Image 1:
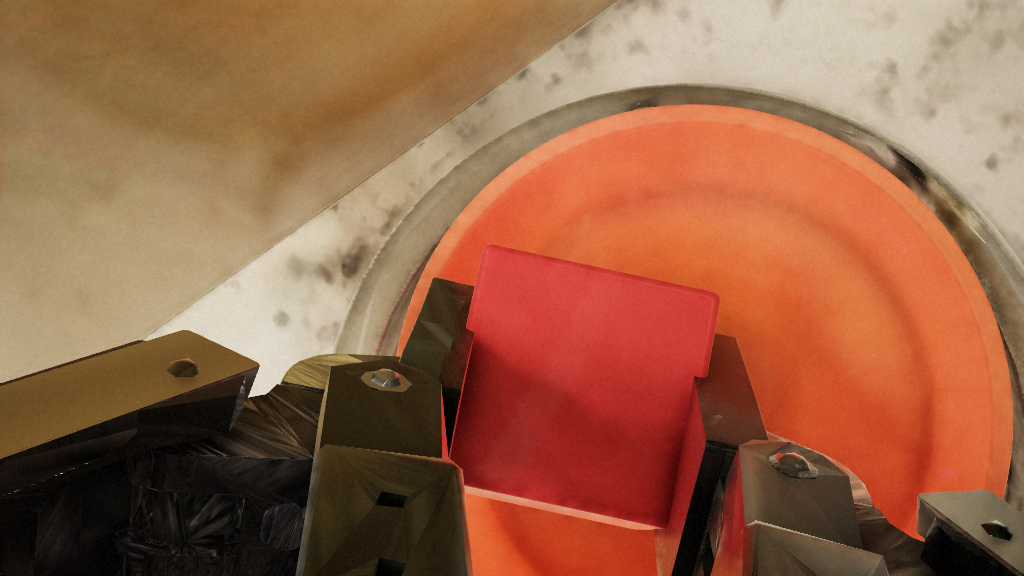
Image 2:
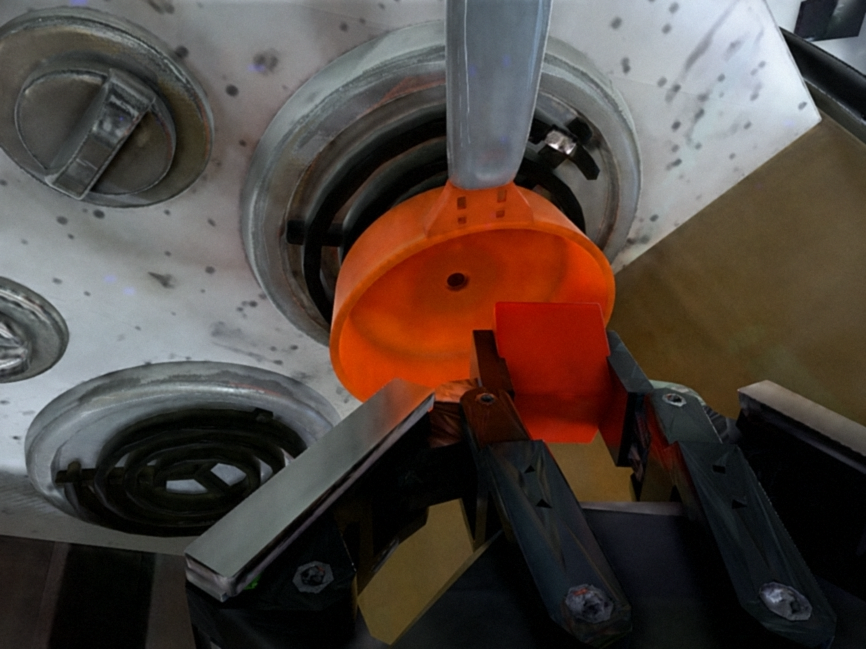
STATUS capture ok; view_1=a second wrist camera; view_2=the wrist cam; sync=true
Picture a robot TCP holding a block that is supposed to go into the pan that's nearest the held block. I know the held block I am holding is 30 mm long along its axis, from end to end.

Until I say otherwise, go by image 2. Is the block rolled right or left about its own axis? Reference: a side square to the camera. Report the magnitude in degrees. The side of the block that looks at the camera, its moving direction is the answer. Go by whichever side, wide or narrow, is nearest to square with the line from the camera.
14° right

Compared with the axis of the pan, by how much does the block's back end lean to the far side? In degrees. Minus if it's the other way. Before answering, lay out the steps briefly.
If it were straight, the block would be seen about 54° from end-on
It's seen about 55° from end-on
Its back end leans 55 - 54 = 1° to the far side, so its leading end points to the near side
=> 1

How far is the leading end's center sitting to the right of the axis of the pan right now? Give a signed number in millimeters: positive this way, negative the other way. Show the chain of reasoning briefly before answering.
Leading end at [539, 330], pan at [476, 335]
Gap along the axis ≈ 5.8 mm
Pushed straight in, it lands at [532, 316]
Its miss has a component of 59.3 px right
Scale that way ≈ 3.28 px/mm
Offset = 59.3 / 3.28 = 18.1 mm
=> 18.1

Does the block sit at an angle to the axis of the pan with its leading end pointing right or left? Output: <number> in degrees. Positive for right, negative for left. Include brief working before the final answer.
Leading end at [539, 330]
20 mm back along its center line: [546, 389]
If it were straight, that would be at [562, 384]
The difference has a component of 17.1 px left
At about 3.64 px/mm, that's 17.1 / 3.64 = 4.7 mm
Its back end leans asin(4.7 / 20) = 14° that way, so its leading end points right
=> 14
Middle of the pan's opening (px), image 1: [686, 401]
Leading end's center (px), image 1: [558, 407]
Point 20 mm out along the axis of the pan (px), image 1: [681, 393]
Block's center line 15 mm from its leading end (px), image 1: [568, 396]
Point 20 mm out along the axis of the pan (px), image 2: [494, 387]
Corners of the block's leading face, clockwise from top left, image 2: [494, 299], [600, 301], [577, 358], [485, 356]
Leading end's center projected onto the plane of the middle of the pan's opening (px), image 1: [563, 409]

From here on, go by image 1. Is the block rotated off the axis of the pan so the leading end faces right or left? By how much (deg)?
13° left
